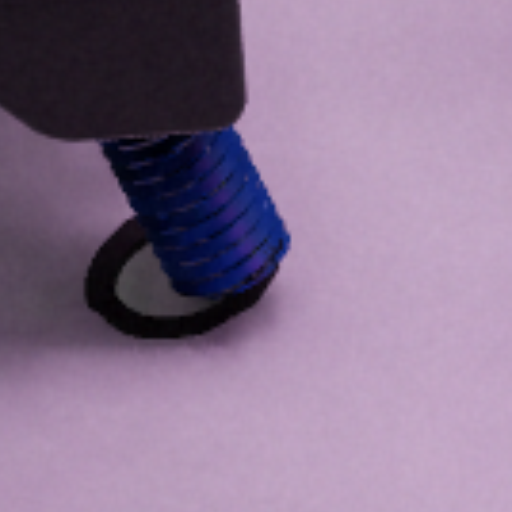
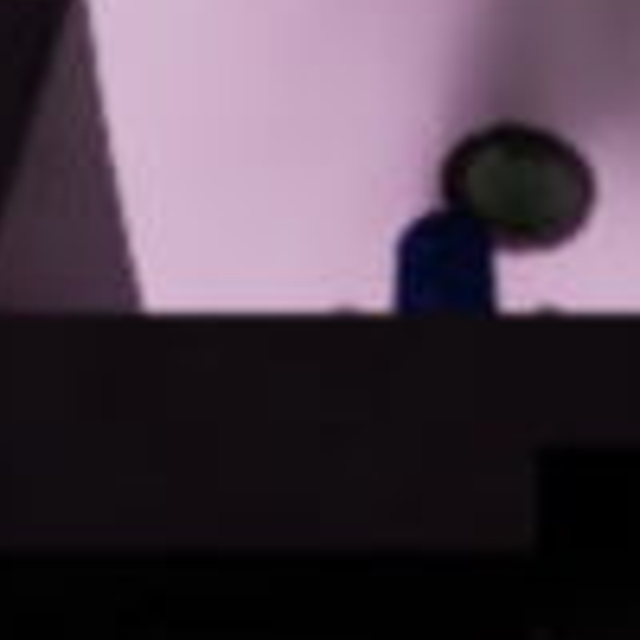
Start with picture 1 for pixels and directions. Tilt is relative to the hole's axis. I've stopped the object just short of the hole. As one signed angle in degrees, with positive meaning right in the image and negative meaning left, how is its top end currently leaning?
-9.7°

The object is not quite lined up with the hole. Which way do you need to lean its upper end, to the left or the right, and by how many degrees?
To the right, 9.7°

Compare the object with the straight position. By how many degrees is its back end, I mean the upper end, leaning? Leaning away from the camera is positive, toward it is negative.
+9.8°

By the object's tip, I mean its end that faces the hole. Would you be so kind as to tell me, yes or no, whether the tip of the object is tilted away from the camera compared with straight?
No

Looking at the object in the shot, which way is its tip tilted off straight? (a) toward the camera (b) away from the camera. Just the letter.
a

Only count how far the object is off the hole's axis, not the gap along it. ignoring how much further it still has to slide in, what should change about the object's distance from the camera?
make it farther

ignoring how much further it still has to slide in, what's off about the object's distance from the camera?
it's too close

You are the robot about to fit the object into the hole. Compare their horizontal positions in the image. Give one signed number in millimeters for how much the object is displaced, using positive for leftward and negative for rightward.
-3 mm
